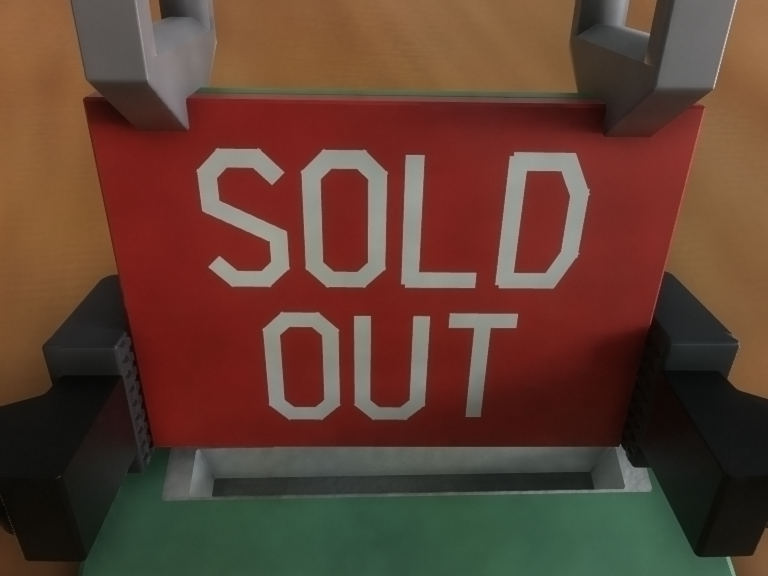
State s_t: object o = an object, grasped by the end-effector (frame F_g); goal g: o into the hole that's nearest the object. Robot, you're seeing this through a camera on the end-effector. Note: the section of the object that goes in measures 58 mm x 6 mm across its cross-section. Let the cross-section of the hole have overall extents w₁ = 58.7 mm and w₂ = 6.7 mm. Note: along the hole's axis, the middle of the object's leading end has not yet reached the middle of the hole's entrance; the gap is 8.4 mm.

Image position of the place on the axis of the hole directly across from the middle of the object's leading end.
(410, 444)

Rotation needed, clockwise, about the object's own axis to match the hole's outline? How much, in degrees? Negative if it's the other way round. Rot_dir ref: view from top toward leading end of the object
-1

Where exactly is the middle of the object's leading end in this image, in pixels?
(388, 432)

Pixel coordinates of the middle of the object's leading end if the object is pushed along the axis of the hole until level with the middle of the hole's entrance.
(387, 456)

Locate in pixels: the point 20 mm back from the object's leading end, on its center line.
(391, 295)

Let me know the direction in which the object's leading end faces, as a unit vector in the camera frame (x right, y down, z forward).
[-0.02, 0.88, 0.47]

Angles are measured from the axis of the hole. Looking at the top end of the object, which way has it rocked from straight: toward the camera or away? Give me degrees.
Away from the camera, 26°

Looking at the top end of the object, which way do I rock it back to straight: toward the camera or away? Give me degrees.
Toward the camera, 26°

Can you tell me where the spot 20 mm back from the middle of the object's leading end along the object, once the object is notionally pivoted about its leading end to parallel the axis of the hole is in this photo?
(391, 353)

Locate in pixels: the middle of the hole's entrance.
(407, 468)

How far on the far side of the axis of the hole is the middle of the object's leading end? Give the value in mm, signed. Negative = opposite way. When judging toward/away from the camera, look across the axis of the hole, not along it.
1

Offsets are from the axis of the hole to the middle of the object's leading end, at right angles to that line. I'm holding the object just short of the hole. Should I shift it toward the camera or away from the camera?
I should shift it toward the camera.

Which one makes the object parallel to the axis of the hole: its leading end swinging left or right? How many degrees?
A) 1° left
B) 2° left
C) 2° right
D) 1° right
B

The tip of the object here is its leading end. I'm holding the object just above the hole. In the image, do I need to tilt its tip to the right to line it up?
No

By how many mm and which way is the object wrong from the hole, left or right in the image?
3 mm left

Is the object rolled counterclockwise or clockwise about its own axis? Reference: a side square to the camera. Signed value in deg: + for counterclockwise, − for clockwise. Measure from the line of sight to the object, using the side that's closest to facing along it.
2
